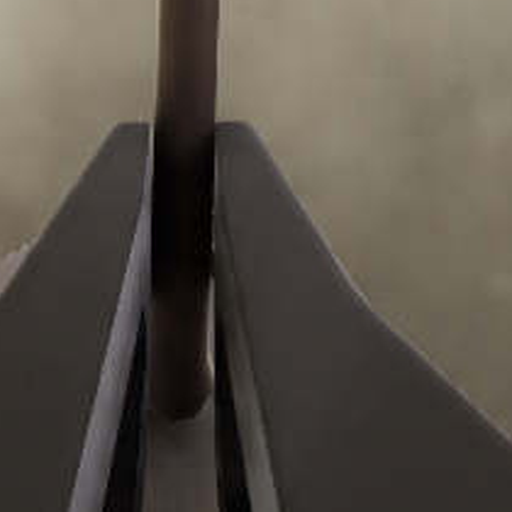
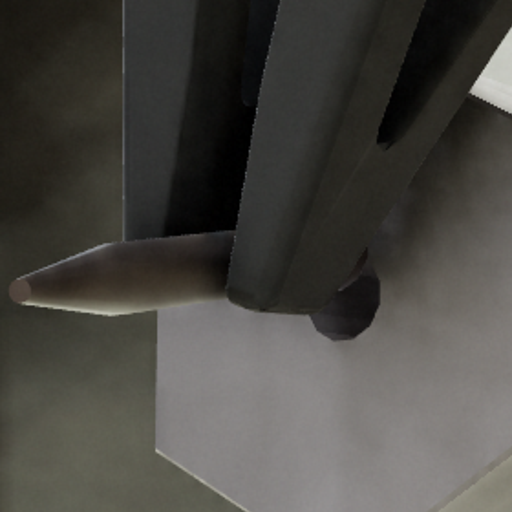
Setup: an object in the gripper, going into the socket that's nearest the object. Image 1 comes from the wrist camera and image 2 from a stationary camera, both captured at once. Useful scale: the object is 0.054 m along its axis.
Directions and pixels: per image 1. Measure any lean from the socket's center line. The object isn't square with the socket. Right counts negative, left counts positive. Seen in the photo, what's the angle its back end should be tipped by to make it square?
-16°
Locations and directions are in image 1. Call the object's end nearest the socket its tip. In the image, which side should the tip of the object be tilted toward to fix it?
Left
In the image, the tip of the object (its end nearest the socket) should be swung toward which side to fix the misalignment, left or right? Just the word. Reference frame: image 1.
left
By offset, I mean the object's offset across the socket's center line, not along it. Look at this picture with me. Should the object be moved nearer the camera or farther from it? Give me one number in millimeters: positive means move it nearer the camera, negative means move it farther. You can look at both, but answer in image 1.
-3.8 mm
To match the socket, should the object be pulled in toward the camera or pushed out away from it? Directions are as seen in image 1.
Pushed out
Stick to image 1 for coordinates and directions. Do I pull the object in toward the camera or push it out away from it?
Push it out away from the camera, 3.8 mm.
